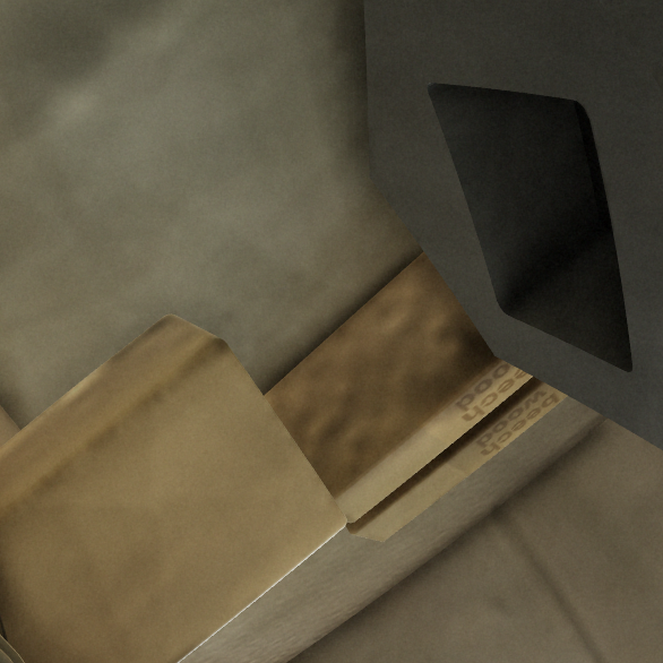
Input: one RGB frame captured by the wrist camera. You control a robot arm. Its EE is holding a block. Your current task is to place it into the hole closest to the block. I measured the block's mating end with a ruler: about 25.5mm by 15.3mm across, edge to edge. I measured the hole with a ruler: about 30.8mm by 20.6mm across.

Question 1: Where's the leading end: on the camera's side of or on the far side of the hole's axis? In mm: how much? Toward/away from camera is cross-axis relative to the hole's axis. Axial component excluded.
far side, 10.1 mm
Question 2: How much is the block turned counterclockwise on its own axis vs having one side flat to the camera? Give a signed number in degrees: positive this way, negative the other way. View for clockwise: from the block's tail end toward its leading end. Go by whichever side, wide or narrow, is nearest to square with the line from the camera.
-30
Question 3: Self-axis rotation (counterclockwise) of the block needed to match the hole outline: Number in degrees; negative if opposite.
-8
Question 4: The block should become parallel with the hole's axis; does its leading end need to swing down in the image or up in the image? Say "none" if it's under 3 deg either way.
none
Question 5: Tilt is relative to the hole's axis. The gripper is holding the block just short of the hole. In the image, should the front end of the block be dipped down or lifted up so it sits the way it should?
down
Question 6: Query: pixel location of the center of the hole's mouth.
[536, 226]
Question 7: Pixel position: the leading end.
[261, 415]
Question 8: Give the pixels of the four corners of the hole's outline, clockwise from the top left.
[422, 80], [585, 102], [633, 376], [500, 311]
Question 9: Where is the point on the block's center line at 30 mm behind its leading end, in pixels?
[35, 607]
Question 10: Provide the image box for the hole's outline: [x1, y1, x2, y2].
[422, 80, 633, 376]
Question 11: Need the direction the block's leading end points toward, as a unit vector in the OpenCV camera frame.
[0.76, -0.65, 0.06]
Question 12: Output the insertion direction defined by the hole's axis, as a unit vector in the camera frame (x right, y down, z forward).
[0.78, -0.62, 0.06]
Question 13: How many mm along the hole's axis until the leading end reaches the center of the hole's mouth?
32.4 mm
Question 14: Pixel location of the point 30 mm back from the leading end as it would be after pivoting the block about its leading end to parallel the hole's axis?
[29, 600]
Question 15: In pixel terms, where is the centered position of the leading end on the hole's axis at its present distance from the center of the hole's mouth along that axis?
[289, 422]
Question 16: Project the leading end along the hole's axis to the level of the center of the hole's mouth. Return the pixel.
[484, 240]
